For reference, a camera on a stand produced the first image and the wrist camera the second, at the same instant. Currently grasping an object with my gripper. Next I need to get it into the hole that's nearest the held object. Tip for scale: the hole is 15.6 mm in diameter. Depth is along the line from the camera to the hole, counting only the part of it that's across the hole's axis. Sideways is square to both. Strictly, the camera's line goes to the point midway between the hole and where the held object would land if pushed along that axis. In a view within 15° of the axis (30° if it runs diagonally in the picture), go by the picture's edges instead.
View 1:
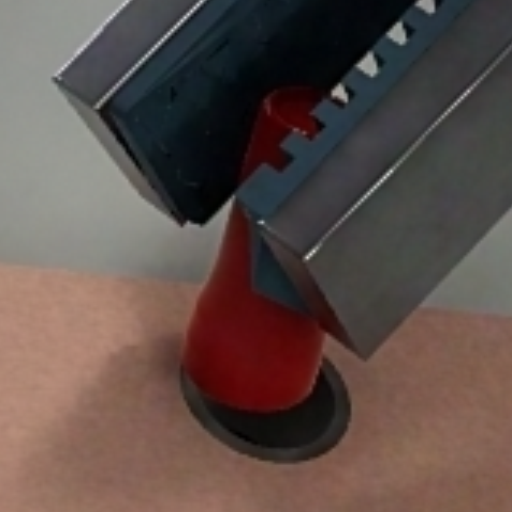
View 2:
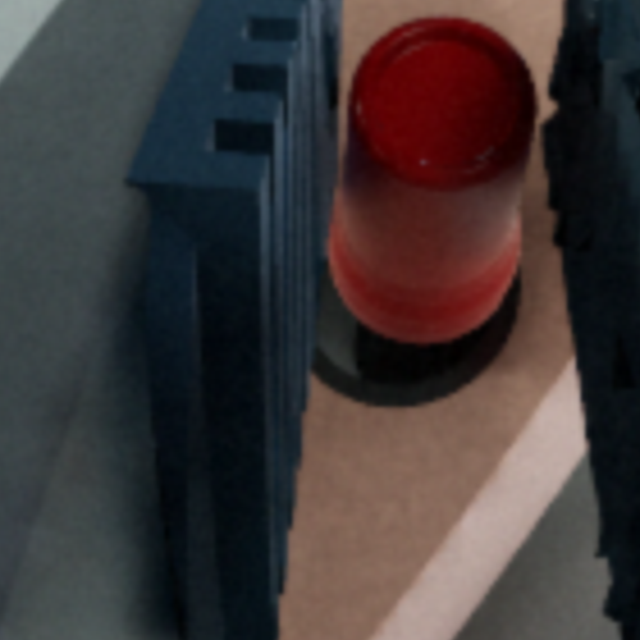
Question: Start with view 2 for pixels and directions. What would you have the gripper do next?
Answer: Tilt the object's rear end 9° to the left and 9° away from the viewer, pivoting on its leading end. Move the object 2.9 mm to the left. Then push it straight in.
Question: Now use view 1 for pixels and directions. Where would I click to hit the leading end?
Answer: [248, 368]
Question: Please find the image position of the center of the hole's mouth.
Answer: [267, 390]
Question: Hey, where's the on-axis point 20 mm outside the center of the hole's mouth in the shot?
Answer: [330, 273]
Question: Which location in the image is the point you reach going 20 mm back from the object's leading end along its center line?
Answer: [288, 217]
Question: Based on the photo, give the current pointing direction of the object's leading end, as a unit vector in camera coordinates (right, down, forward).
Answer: [-0.33, 0.74, 0.58]
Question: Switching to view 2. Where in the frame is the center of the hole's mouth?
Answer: [399, 290]
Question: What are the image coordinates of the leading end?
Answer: [421, 255]
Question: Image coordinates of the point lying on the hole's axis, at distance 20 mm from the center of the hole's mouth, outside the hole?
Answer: [339, 202]
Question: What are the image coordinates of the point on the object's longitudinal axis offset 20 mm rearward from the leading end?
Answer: [433, 172]
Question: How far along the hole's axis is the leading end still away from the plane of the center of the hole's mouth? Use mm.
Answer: 2.7 mm
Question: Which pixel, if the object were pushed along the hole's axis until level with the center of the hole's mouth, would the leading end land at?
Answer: [428, 266]
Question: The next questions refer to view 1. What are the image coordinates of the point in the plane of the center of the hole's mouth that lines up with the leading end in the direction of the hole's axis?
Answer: [240, 383]
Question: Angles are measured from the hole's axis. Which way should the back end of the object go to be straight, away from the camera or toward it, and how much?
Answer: Toward the camera, 8 degrees.
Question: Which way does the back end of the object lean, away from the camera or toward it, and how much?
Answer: Away from the camera, 8 degrees.
